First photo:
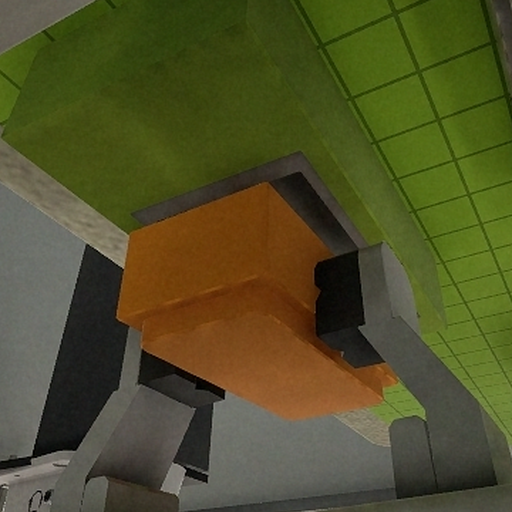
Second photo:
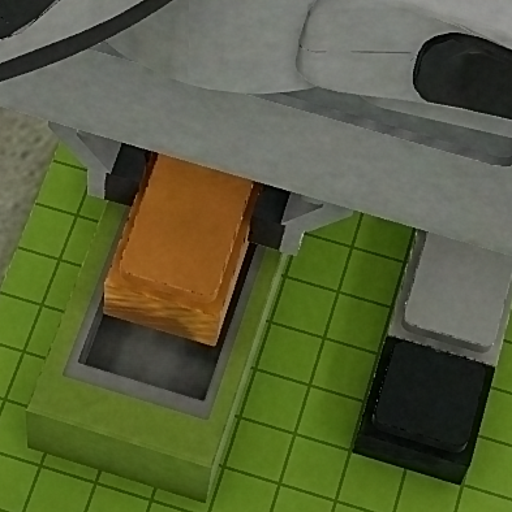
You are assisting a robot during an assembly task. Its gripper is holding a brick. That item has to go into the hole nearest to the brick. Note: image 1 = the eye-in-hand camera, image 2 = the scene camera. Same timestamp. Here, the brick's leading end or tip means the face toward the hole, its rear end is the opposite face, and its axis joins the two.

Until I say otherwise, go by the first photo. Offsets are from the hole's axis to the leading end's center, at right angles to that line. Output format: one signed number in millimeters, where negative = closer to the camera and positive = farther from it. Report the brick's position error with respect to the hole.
-10.0
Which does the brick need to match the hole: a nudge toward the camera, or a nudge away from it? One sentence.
It needs a nudge away from the camera.
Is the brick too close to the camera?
Yes.
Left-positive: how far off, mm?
4.8 mm
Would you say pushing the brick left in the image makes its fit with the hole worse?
Yes
